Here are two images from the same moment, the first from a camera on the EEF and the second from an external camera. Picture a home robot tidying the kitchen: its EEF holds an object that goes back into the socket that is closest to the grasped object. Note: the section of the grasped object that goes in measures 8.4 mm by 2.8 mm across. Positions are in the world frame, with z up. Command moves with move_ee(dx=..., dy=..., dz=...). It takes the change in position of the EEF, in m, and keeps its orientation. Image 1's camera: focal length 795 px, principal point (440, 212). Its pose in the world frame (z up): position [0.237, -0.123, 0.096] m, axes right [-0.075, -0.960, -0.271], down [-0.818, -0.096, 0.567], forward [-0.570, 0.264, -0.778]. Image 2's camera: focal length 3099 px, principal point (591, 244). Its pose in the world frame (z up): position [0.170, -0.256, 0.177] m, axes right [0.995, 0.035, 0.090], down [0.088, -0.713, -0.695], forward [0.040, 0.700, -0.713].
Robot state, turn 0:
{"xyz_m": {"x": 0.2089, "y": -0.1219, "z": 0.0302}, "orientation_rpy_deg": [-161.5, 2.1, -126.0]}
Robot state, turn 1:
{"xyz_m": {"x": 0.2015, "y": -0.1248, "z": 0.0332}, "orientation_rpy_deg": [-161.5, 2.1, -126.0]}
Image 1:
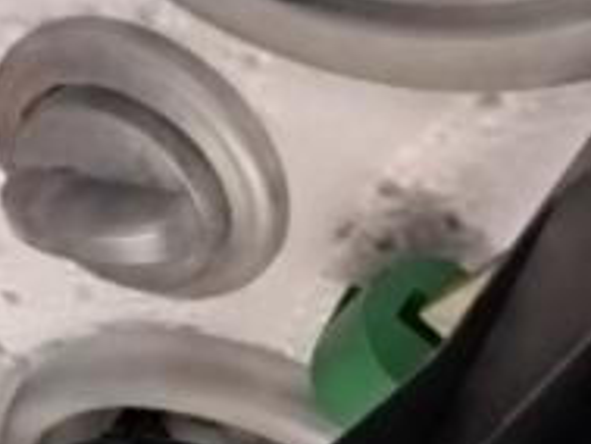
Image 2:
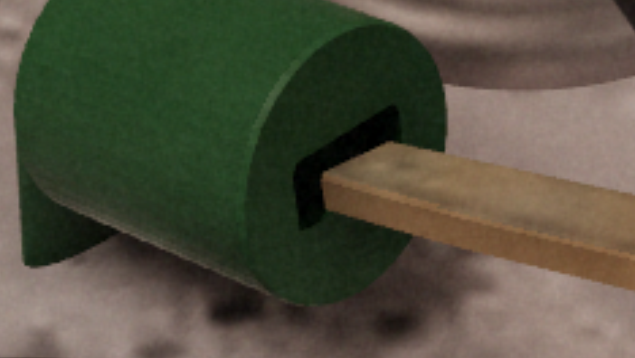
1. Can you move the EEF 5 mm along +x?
move_ee(dx=0.0050, dy=0.0000, dz=0.0000)
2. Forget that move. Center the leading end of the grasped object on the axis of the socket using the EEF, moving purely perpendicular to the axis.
move_ee(dx=0.0002, dy=0.0003, dz=0.0000)
